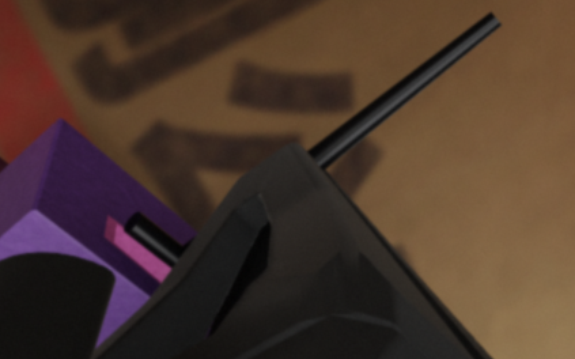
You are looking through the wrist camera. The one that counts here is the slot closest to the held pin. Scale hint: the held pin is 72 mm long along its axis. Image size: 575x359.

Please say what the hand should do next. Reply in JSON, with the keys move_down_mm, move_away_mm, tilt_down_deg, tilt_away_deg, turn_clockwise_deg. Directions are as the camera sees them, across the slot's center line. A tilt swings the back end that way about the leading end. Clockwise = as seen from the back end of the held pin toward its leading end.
{"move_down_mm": 0.0, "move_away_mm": 2.2, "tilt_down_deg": 2, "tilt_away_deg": -1, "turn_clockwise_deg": 0}

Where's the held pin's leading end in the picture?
[176, 270]

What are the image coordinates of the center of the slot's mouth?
[169, 275]

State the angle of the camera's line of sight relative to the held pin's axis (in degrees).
63

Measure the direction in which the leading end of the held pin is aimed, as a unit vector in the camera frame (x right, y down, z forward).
[-0.71, 0.58, 0.39]

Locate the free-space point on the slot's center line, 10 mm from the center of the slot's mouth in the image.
[206, 249]

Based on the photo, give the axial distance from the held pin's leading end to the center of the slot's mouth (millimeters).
3

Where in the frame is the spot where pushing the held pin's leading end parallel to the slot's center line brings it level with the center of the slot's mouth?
[165, 278]

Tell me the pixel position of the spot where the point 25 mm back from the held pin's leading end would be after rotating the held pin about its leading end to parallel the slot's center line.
[274, 198]
